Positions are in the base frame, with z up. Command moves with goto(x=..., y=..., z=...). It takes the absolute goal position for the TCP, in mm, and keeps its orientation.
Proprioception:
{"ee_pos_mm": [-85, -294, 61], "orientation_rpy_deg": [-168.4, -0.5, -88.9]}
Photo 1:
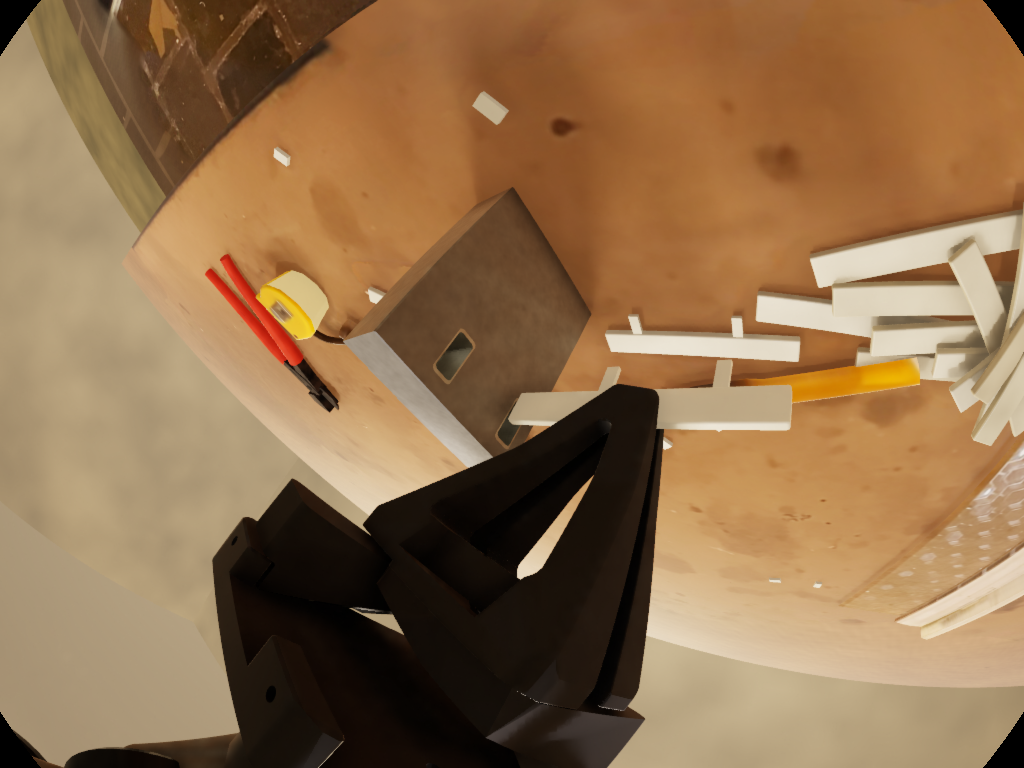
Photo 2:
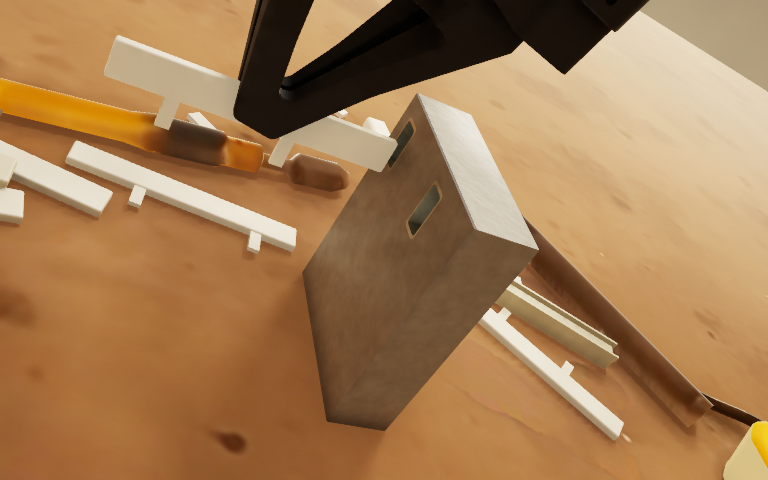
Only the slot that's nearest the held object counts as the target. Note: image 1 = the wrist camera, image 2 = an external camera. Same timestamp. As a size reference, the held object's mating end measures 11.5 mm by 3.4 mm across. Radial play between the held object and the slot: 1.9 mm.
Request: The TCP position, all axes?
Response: [-85, -294, 61]
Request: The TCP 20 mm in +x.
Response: goto(x=-65, y=-294, z=61)
